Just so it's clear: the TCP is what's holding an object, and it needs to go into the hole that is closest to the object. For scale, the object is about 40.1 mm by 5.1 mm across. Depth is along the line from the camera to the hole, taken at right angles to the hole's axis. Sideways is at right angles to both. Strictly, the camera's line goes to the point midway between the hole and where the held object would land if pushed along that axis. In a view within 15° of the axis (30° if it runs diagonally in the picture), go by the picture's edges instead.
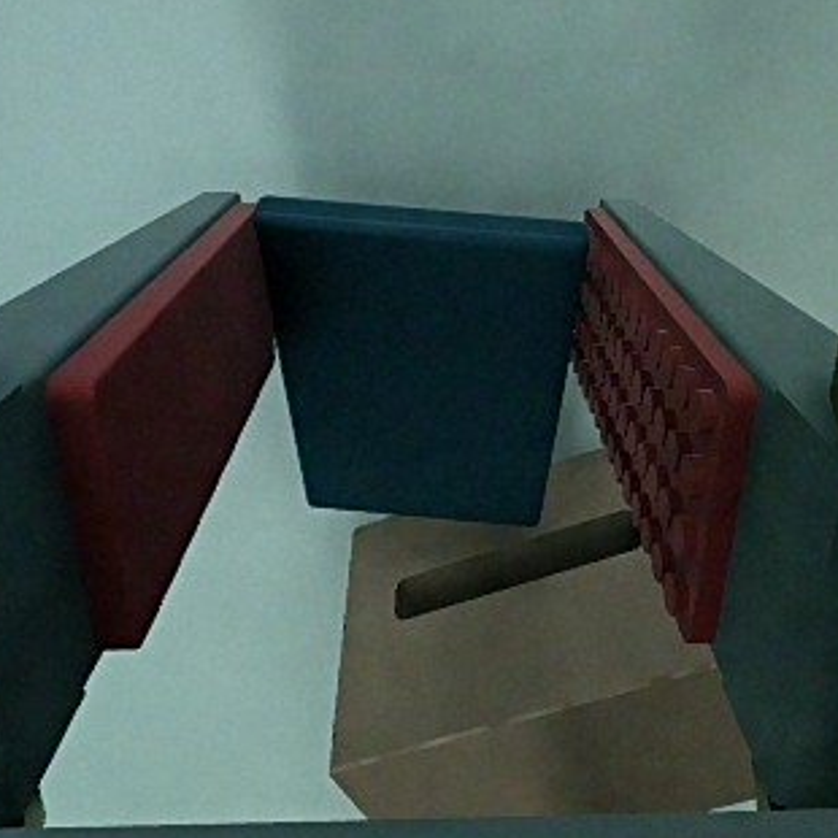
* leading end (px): (424, 508)
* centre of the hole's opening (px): (514, 564)
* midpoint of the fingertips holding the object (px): (422, 288)
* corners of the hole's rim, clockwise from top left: (395, 580), (632, 506), (645, 546), (394, 623)
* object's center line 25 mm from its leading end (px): (423, 416)
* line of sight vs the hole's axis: 45°
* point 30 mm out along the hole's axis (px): (449, 437)
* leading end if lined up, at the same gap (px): (488, 514)
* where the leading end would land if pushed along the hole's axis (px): (451, 556)
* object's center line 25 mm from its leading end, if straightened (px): (362, 399)
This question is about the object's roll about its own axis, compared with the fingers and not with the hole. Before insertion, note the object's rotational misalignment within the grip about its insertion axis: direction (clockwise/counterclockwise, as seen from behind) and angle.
Clockwise, 6°
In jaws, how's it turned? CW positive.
+6°
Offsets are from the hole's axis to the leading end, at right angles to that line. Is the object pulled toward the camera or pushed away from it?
pushed
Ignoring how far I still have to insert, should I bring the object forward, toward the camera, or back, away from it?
I should bring it forward.
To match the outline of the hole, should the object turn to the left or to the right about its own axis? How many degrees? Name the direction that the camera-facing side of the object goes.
10° right
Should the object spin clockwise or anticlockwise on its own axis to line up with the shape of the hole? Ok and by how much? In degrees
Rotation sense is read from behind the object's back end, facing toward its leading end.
10° anticlockwise
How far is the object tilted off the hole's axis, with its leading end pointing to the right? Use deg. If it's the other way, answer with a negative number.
-16
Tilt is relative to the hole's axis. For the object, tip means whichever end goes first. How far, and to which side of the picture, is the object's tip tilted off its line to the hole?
16° to the left
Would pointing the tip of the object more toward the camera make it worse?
No
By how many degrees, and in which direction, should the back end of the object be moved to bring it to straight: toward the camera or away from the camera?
22°, away from the camera
